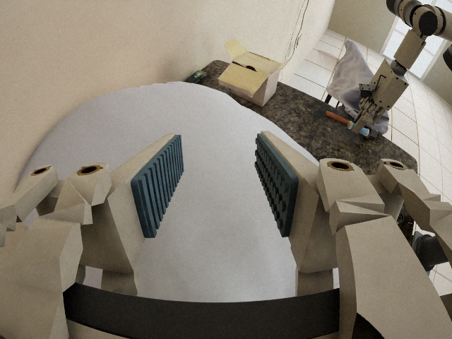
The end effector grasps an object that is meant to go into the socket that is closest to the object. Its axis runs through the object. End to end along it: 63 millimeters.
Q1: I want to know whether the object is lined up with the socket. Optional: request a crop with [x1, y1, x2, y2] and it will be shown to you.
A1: [310, 80, 410, 180]
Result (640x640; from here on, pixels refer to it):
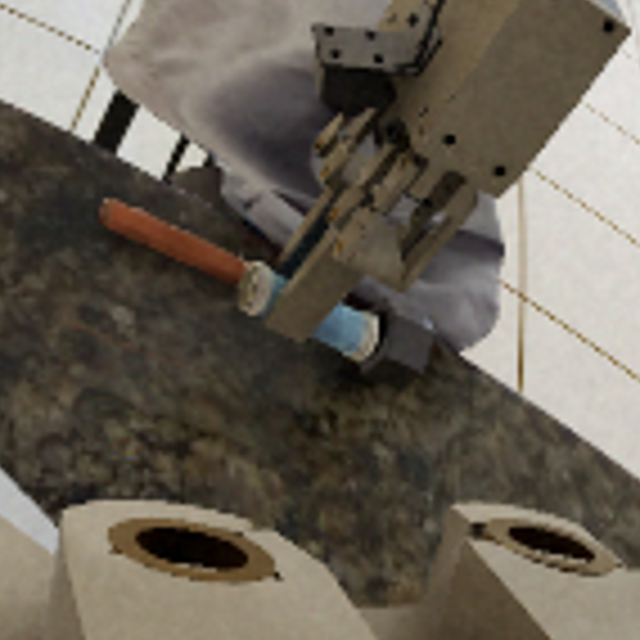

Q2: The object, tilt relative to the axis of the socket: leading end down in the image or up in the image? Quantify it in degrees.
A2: Down, 1°

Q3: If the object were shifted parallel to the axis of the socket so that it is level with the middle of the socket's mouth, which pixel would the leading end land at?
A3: (371, 341)

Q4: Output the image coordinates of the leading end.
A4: (366, 338)

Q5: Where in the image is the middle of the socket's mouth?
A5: (375, 334)

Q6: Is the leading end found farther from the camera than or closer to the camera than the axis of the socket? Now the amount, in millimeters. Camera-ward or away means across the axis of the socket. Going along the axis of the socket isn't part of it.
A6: Can't tell exactly from this view: probably between 4.0 mm closer and 17.0 mm farther. A closer look or another angle would help.

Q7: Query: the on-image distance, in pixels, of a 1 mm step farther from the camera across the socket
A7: 0.9

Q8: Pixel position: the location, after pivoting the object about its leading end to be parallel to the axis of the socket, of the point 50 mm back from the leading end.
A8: (265, 295)
